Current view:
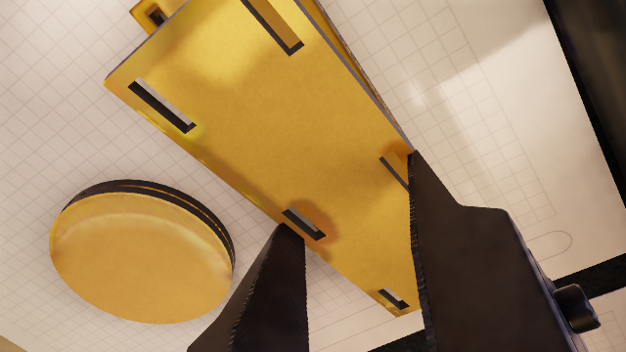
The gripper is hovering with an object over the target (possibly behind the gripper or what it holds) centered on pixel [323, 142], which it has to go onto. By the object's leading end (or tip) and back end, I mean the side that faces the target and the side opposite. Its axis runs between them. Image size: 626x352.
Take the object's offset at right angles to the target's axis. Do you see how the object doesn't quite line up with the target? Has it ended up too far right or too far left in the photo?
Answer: It's ended up too far right.
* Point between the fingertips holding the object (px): (350, 194)
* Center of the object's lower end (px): (349, 191)
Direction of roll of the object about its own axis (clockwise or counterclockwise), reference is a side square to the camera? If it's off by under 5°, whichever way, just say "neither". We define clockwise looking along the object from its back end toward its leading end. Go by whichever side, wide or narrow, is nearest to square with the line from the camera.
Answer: Counterclockwise
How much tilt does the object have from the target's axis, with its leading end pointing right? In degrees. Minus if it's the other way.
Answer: -1.2
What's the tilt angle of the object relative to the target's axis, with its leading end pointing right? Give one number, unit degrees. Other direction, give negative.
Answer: -1.2
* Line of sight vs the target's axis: 27.7°
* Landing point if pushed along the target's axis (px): (346, 156)
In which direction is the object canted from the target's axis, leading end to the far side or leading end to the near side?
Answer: Near side
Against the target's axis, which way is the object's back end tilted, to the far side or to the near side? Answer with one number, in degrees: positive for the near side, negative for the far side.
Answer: -10.3
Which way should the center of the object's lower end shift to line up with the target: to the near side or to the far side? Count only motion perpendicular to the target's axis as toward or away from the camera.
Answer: Near side
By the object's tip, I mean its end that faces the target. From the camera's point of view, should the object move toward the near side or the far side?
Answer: Toward the near side.
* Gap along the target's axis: 16.3 mm
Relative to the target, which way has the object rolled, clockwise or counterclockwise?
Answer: Counterclockwise
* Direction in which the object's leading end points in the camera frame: [-0.02, -0.67, 0.74]
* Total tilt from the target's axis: 10.4°
